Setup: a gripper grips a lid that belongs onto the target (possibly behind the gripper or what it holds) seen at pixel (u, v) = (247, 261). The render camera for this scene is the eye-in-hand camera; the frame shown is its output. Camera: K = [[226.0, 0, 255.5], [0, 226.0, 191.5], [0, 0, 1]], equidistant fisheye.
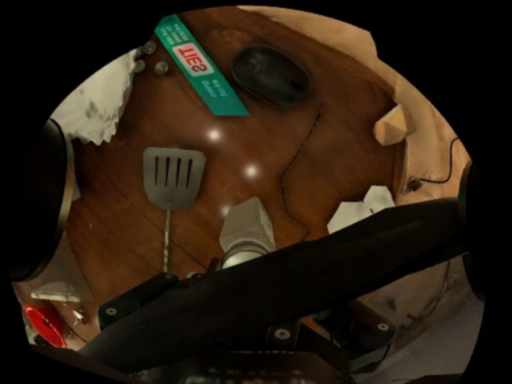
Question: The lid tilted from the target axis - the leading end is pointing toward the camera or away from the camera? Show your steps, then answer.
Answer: Leading end at [248, 268]
10 mm back along its center line: [247, 274]
If it were straight, that would be at [248, 275]
The difference has a component of 0.7 px toward the camera
At about 1.05 px/mm, that's 0.7 / 1.05 = 0.7 mm
Its rear end leans asin(0.7 / 10) = 4° that way, so its leading end points away from the camera
Answer: away
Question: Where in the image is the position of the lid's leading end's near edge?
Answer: [249, 243]
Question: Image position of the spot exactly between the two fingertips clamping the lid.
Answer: [248, 269]
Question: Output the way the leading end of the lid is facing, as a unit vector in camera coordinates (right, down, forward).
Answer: [-0.01, -0.20, 0.98]
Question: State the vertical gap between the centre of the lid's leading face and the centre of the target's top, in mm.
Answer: 10.3 mm
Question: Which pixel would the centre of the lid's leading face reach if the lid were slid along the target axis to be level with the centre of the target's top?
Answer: [248, 261]
